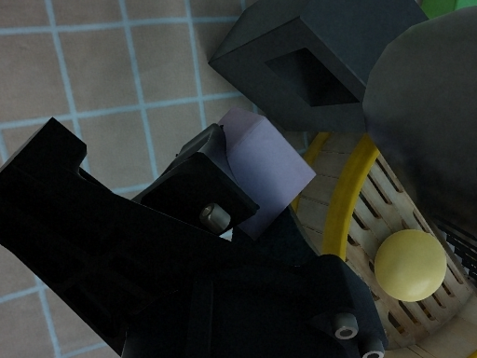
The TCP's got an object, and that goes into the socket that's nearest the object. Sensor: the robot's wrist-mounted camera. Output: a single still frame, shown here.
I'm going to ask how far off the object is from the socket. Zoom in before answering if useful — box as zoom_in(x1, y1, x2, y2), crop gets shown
zoom_in(200, 0, 440, 240)
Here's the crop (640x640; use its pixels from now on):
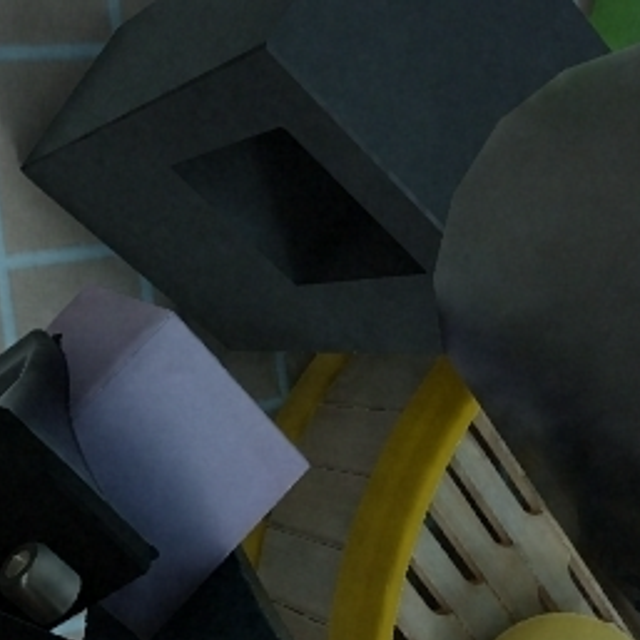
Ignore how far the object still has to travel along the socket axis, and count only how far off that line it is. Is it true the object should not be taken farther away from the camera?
No
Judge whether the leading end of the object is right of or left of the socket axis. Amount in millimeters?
right, 0.4 mm
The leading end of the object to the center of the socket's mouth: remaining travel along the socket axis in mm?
36.0 mm
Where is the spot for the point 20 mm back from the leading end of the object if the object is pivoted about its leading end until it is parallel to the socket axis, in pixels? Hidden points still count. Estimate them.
(130, 465)
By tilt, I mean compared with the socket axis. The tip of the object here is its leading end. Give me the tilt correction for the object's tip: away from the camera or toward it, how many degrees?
Away from the camera, 4.3°
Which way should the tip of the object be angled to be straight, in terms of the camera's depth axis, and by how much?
Away from the camera, 4.3°
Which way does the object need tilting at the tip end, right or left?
Left
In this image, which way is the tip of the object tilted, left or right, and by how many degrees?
Right, 9.5 degrees
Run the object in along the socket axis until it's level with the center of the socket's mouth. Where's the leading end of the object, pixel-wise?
(307, 194)
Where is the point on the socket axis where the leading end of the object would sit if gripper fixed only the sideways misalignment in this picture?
(184, 378)
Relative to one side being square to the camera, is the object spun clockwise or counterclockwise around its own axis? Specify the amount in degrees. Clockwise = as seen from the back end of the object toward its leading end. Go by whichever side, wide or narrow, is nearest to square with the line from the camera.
clockwise, 25.8 deg
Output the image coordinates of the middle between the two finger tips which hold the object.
(93, 436)
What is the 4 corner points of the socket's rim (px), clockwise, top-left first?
(167, 166), (282, 125), (429, 273), (296, 285)
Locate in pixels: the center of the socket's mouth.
(290, 217)
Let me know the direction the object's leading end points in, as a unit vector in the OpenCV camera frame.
[0.68, -0.74, 0.04]
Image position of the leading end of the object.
(195, 366)
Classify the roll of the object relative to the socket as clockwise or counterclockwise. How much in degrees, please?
clockwise, 3.9 deg
